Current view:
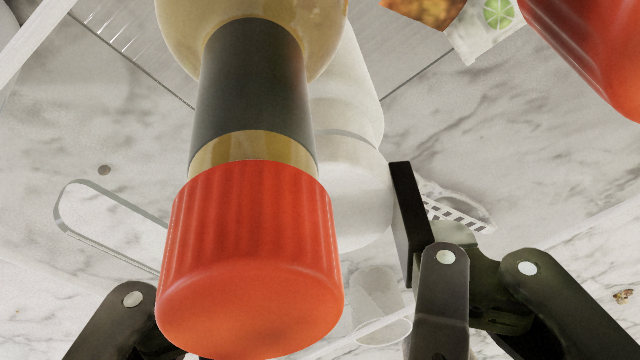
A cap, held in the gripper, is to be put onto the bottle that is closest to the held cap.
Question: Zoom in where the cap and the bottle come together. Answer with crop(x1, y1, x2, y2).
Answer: crop(220, 60, 430, 270)
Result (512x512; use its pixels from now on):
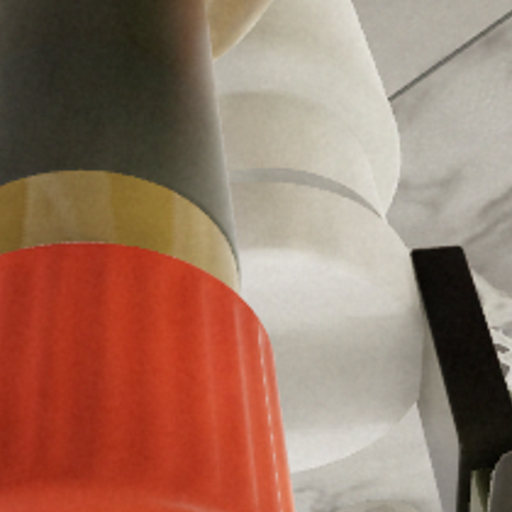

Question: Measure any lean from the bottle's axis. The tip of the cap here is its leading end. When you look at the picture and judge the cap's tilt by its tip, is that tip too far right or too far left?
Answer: The tip is too far right.

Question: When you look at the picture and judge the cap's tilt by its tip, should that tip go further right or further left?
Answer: The tip should go further left.

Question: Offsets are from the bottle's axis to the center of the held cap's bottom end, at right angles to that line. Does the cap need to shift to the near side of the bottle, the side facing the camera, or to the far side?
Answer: near

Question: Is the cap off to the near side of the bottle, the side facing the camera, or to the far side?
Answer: far
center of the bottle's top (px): [255, 281]
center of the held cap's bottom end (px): [253, 305]
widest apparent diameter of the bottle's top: 286 px
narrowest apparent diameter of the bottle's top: 204 px
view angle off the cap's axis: 46 degrees
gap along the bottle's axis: 0.0030 m
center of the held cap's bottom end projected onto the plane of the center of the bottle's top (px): [250, 290]
